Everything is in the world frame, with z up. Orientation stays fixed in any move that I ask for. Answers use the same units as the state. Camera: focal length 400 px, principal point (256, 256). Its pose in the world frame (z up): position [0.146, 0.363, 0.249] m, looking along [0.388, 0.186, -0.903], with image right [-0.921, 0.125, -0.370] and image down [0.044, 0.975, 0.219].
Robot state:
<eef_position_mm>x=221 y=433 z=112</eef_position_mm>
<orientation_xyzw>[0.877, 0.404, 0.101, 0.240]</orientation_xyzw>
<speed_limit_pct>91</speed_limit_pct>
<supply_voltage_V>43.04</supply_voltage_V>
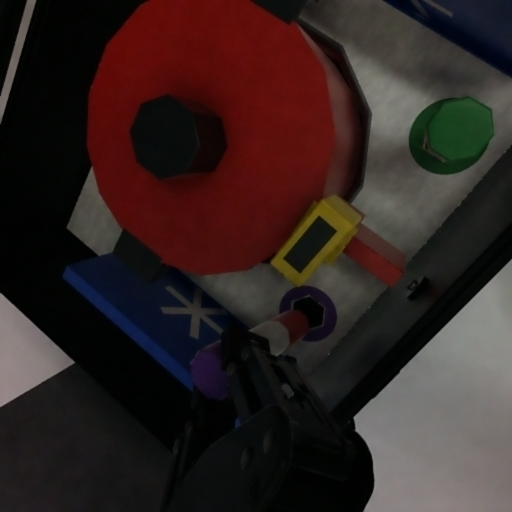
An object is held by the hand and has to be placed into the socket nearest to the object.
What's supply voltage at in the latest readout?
43.04 V

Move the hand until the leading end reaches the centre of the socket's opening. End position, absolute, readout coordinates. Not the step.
x=218 y=430 z=110

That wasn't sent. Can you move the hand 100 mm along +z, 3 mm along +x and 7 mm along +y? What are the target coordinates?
x=224 y=440 z=212
